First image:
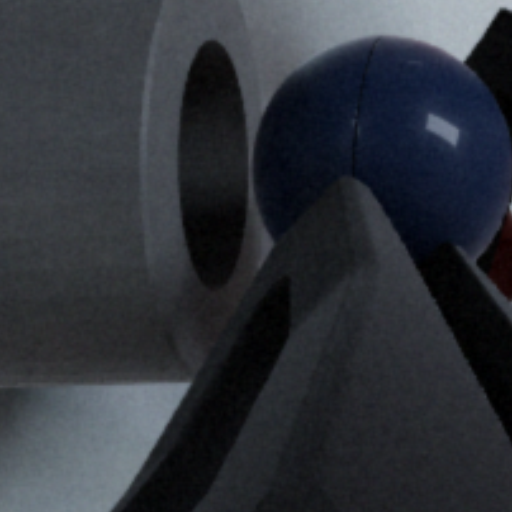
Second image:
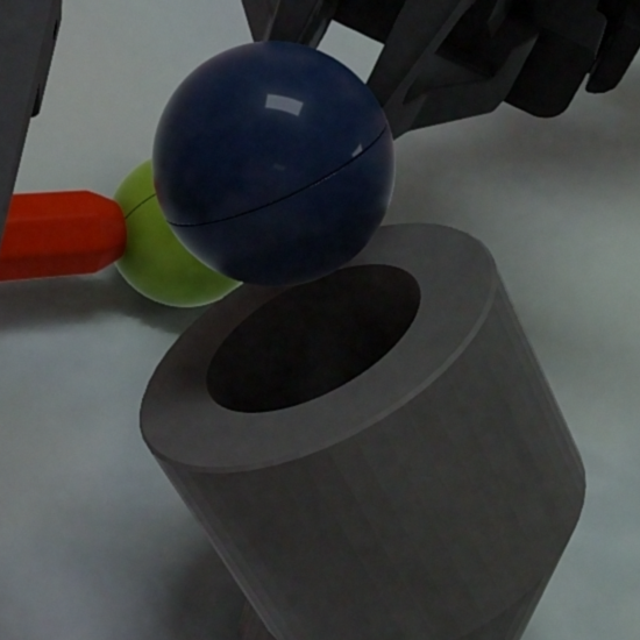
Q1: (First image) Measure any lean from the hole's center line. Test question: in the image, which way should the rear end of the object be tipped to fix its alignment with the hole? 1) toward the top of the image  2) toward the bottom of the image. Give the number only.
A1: 1

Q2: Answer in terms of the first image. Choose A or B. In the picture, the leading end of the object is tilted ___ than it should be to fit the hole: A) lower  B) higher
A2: B

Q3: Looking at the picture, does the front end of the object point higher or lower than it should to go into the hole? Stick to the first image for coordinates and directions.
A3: higher

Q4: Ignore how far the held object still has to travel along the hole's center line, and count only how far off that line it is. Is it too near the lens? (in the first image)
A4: Yes

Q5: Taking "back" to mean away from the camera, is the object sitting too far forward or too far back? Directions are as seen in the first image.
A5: too far forward

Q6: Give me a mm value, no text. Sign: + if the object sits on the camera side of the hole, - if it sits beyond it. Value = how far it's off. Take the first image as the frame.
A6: 6.3

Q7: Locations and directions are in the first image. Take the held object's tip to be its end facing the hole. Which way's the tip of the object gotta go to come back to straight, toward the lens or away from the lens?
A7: Toward

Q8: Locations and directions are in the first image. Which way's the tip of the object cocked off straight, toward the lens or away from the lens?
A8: Away
